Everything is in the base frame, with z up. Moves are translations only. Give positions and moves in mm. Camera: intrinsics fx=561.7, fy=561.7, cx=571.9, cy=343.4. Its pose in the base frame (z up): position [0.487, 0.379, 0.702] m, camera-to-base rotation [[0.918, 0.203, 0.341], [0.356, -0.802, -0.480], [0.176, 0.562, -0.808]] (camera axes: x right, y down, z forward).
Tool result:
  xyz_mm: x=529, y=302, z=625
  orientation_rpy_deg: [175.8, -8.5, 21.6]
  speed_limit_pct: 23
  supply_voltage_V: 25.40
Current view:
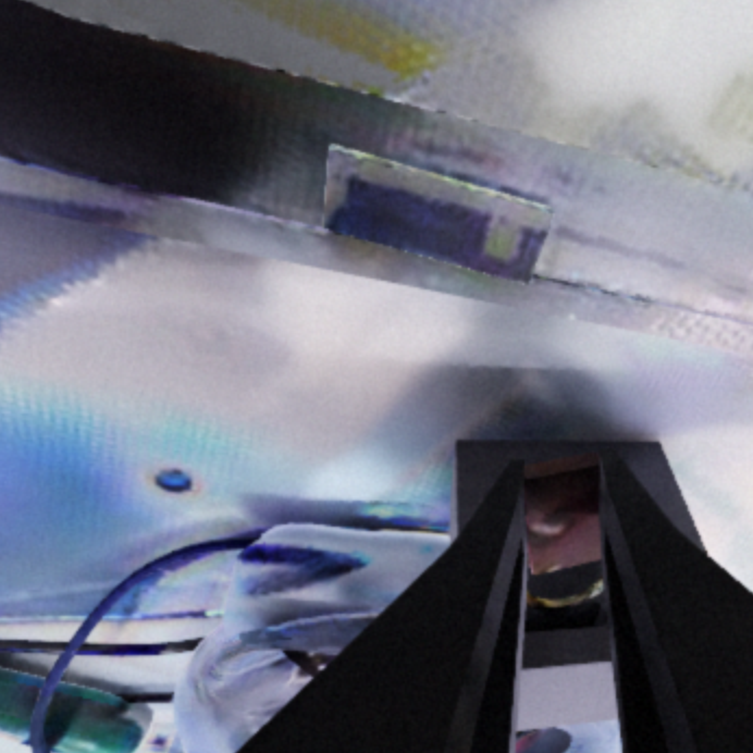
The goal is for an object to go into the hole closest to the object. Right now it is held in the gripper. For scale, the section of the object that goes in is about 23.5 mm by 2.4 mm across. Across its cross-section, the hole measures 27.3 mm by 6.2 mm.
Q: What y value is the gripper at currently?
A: 302
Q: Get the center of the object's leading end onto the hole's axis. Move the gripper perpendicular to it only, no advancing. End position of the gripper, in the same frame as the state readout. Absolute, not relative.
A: x=524, y=301, z=627
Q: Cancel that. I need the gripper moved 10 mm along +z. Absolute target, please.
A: x=529, y=302, z=635
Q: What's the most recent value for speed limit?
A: 23%
